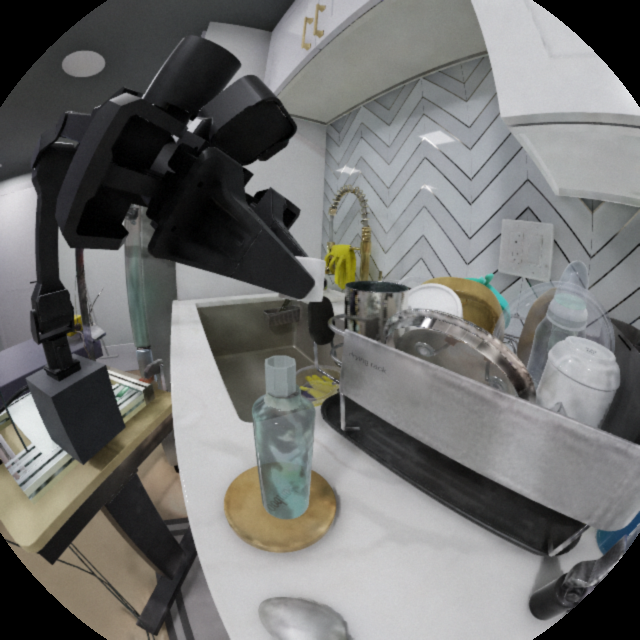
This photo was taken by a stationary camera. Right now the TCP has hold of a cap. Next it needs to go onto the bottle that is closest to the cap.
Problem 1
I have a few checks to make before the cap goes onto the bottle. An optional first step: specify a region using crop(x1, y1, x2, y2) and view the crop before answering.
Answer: crop(210, 220, 380, 390)
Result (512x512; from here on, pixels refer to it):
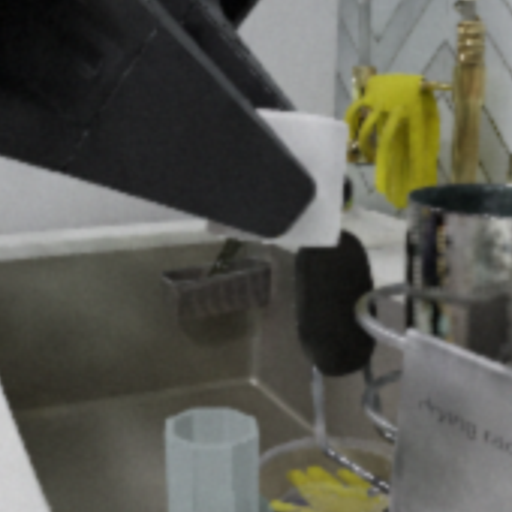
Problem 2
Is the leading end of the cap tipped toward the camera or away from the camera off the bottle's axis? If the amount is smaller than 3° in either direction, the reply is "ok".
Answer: toward
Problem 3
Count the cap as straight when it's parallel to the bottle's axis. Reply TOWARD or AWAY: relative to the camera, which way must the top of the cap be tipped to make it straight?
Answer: TOWARD
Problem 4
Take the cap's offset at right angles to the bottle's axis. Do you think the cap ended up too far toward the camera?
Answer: No
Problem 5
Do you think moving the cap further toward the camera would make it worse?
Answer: No
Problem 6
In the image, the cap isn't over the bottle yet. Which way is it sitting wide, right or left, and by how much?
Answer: Right, 10.4 mm
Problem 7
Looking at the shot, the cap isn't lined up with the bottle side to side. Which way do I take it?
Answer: Left
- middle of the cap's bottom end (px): x=271, y=238
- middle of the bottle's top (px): x=211, y=427
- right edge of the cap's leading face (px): x=337, y=244
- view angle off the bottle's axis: 65°
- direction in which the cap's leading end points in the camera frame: [-0.11, 0.98, 0.14]
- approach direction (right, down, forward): [-0.04, 0.96, 0.28]
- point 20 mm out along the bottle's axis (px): x=210, y=322
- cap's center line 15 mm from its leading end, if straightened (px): x=274, y=151
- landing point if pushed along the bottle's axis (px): x=267, y=420
